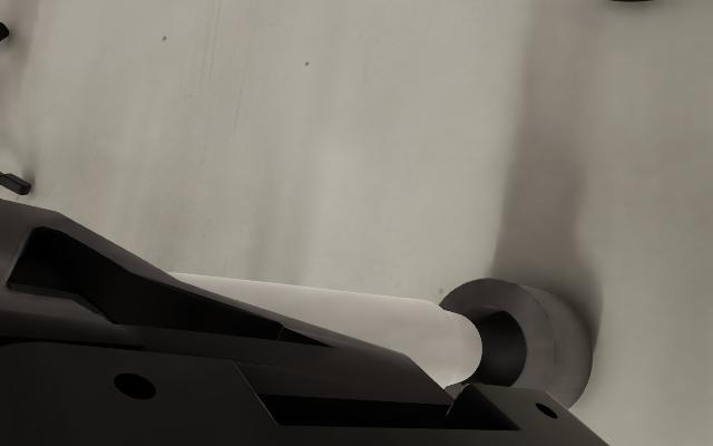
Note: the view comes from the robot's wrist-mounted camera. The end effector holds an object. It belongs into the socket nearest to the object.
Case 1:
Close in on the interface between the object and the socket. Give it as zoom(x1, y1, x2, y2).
zoom(330, 226, 550, 446)
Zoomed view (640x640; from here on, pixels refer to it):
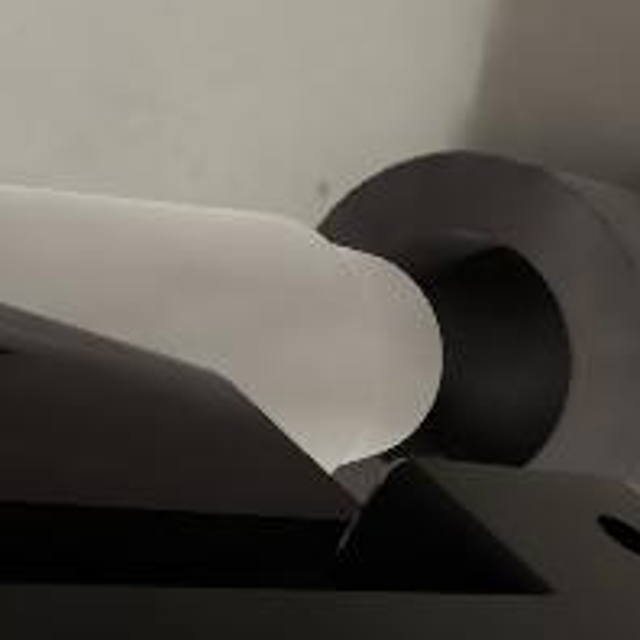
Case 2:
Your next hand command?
Tilt the object's tail end 3.2 degrees up in the image, pivoting on its leading end. Move the object 5.8 mm towards the camera. Then guide it straight in.
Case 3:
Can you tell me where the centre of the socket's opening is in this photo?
(451, 359)
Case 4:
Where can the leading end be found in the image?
(356, 353)
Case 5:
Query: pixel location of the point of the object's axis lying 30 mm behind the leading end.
(221, 355)
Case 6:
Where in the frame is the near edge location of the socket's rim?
(571, 371)
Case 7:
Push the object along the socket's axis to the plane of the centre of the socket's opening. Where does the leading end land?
(409, 358)
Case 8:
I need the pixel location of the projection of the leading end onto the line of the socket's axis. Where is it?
(399, 354)
